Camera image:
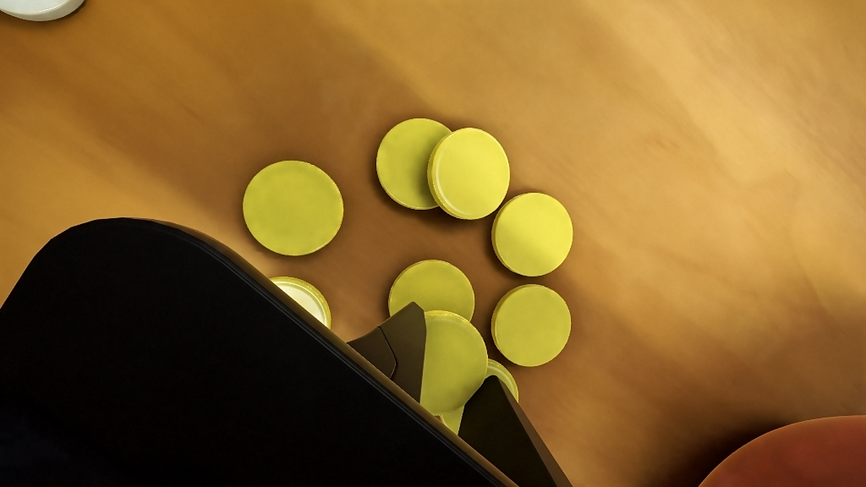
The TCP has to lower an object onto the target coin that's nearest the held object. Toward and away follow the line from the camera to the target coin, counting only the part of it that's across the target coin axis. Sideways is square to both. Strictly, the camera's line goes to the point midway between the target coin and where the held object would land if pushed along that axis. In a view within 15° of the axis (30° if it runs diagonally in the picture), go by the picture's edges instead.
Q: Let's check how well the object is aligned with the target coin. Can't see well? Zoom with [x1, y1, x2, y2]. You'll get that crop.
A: [240, 160, 510, 430]
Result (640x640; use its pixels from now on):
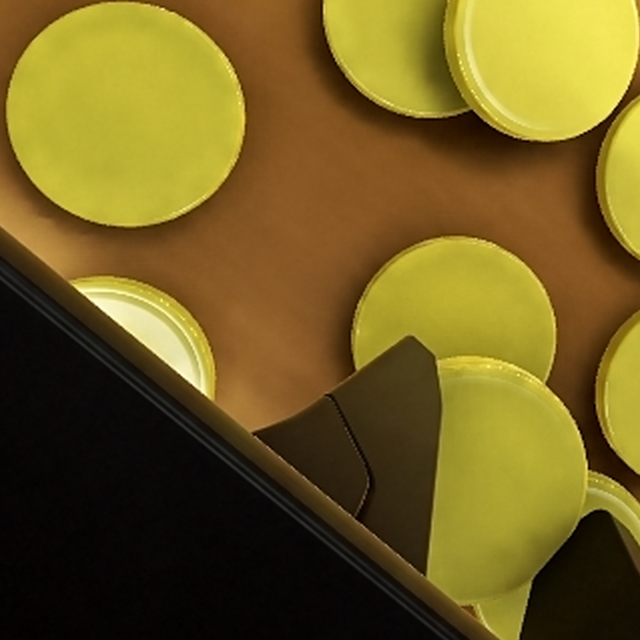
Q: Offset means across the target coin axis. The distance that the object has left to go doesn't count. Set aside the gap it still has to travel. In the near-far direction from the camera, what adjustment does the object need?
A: Move it nearer the camera.
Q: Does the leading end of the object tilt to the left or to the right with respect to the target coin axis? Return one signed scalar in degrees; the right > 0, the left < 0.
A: 0
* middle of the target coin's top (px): (457,342)
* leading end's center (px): (463,473)
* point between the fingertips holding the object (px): (477,455)
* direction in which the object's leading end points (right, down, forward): [-0.18, -0.06, 0.98]
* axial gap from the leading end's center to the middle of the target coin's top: 17 mm
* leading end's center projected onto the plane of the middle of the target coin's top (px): (441,426)
